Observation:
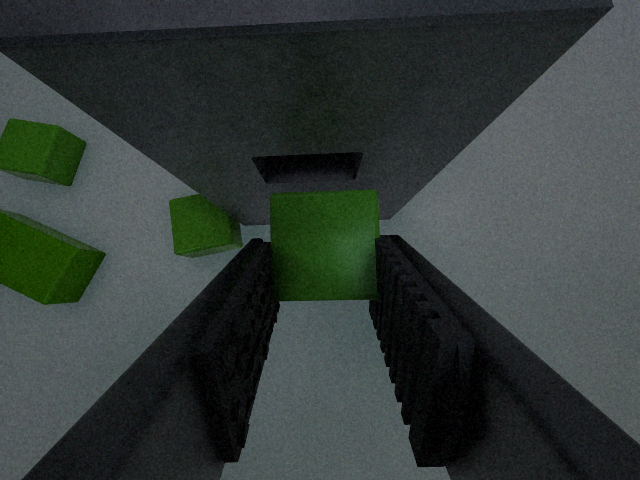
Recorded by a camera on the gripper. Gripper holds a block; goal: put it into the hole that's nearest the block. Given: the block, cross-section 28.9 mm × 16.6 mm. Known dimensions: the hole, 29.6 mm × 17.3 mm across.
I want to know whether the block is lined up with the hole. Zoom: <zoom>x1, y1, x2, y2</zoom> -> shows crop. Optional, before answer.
<zoom>210, 100, 480, 370</zoom>
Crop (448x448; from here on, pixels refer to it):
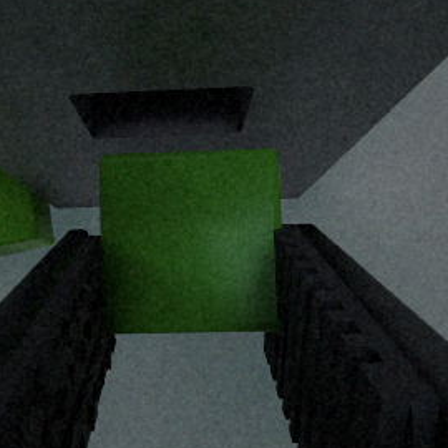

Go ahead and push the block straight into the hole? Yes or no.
No. Swing the block's back end 6.3° toward the camera, pivoting on its leading end. Move the block 4.1 mm left and 1.5 mm toward the camera. Then push it straight in.

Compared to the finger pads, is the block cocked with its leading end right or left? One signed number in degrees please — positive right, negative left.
0.1

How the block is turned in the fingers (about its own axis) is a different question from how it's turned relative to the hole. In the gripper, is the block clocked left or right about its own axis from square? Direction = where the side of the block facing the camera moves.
left

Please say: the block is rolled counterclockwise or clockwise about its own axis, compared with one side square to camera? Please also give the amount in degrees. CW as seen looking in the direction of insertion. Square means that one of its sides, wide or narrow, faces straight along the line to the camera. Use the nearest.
1.1° counterclockwise
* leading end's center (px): (189, 161)
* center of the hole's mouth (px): (164, 115)
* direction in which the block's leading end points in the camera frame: [-0.02, -1.00, 0.07]
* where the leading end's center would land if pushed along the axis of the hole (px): (187, 118)
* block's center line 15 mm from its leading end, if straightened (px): (193, 244)
